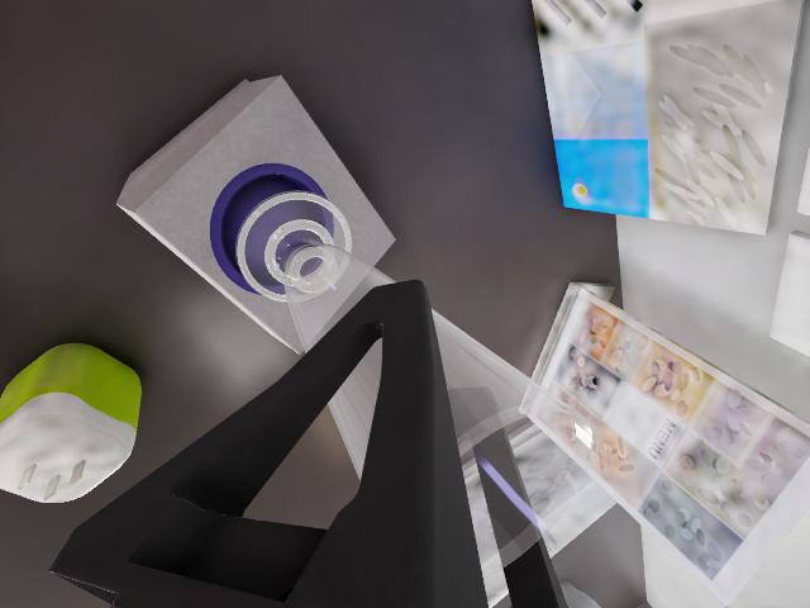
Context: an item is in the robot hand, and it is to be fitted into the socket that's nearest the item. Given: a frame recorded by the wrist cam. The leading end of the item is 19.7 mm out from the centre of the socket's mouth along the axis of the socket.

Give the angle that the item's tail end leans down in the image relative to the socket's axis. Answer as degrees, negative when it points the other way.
13
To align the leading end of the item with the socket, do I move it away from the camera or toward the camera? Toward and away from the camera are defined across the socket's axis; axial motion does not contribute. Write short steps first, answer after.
Leading end at (296, 248), socket at (277, 231)
Gap along the axis ≈ 19.7 mm
Pushed straight in, it lands at (277, 241)
Its miss has a component of 2.6 px away from the camera
Scale that way ≈ 1.93 px/mm
Offset = 2.6 / 1.93 = 1.3 mm
So: Toward
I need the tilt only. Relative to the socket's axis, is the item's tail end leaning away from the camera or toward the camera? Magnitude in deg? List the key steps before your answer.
Leading end at (296, 248)
50 mm back along its center line: (334, 295)
If it were straight, that would be at (360, 271)
The difference has a component of 14.9 px toward the camera
At about 2.17 px/mm, that's 14.9 / 2.17 = 6.9 mm
Its tail end leans asin(6.9 / 50) = 8° that way, so its leading end points away from the camera
So: 8° toward
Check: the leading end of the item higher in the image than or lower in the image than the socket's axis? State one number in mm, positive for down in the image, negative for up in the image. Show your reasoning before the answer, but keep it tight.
Leading end at (296, 248), socket at (277, 231)
Gap along the axis ≈ 19.7 mm
Pushed straight in, it lands at (277, 241)
Its miss has a component of 9.6 px down in the image
Scale that way ≈ 2.07 px/mm
Offset = 9.6 / 2.07 = 4.6 mm
So: 4.6
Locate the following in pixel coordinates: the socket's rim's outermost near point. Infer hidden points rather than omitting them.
(223, 213)
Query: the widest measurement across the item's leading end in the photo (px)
118
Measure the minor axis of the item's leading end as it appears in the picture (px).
108
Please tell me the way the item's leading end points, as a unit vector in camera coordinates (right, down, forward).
[-0.46, -0.44, 0.77]
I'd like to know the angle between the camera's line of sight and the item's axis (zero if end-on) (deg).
25
